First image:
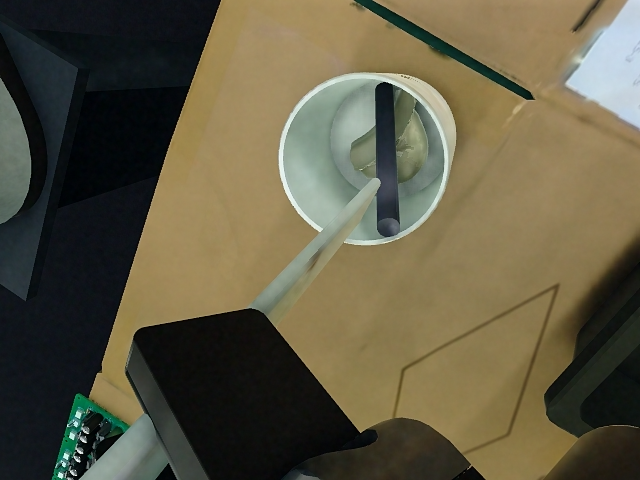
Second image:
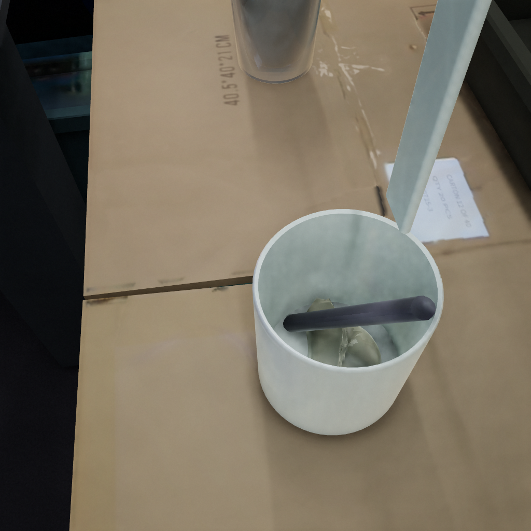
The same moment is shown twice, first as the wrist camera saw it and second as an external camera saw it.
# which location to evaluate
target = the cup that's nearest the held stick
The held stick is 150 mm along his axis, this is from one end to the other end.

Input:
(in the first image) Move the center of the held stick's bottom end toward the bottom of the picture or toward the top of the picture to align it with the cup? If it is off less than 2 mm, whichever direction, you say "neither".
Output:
Up
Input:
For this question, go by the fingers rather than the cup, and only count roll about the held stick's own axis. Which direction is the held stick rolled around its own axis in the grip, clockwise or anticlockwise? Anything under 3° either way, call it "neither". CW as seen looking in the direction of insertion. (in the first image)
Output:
neither
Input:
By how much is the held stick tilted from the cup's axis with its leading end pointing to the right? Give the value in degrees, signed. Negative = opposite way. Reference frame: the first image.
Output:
0.6
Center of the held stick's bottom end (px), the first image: (365, 201)
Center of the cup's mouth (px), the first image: (359, 163)
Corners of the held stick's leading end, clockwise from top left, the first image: (373, 176), (382, 181), (358, 225), (349, 220)
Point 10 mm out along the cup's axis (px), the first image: (354, 167)
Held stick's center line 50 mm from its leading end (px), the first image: (326, 245)
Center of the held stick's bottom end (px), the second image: (397, 213)
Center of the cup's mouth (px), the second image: (347, 282)
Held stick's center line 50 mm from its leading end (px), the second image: (428, 108)
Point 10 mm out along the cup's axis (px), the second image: (349, 269)
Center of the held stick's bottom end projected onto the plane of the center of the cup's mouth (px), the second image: (378, 276)
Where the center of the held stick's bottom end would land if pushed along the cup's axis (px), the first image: (385, 177)
